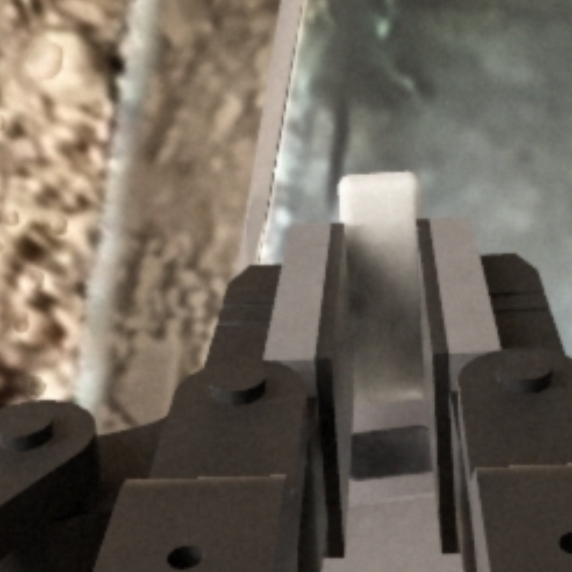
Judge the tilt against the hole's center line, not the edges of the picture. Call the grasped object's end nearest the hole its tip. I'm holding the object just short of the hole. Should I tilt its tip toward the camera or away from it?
Away from the camera.

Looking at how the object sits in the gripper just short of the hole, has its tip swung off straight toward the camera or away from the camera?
Its tip has swung 27° toward the camera.

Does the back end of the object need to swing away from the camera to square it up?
No

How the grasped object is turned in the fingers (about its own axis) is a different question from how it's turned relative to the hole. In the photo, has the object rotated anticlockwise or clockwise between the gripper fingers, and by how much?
It has rotated 5° anticlockwise between the fingers.

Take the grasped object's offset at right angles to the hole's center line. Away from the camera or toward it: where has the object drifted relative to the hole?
Away from it

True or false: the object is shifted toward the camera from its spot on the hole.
False

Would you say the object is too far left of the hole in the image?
No
